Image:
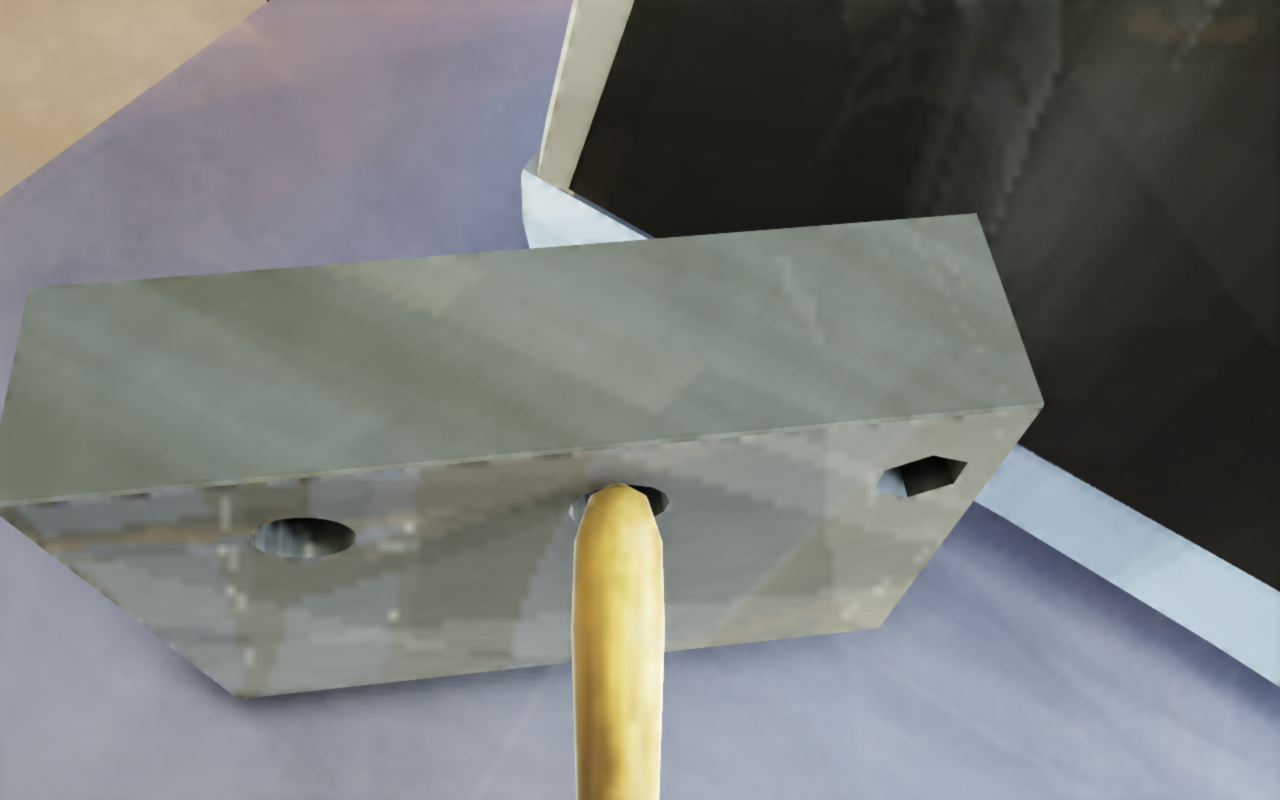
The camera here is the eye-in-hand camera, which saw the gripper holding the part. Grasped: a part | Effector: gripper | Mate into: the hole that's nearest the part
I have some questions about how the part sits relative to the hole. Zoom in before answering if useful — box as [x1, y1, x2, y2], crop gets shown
[350, 290, 860, 800]
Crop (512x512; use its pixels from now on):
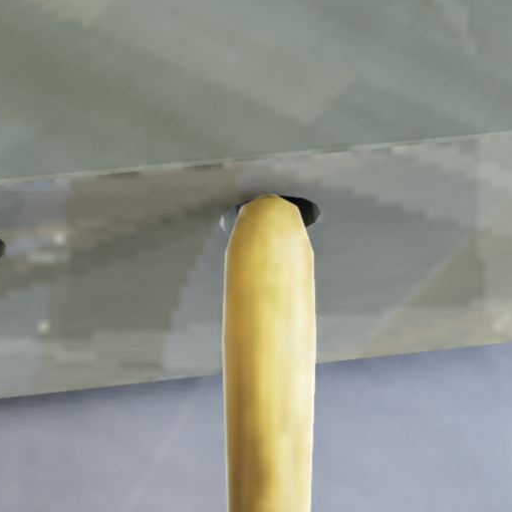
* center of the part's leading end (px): (269, 198)
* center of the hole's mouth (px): (269, 218)
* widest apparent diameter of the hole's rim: 102 px
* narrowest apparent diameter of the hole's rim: 40 px
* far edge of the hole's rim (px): (272, 237)
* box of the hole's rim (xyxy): [218, 195, 320, 238]
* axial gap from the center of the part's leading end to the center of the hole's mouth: 1.2 mm
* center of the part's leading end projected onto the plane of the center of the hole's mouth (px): (268, 191)
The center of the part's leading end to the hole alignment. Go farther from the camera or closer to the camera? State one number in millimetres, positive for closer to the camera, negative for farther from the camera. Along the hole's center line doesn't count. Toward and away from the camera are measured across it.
-10.2
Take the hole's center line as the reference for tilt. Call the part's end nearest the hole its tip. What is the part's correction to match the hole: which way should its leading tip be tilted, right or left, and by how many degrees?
Left, 6.3 degrees
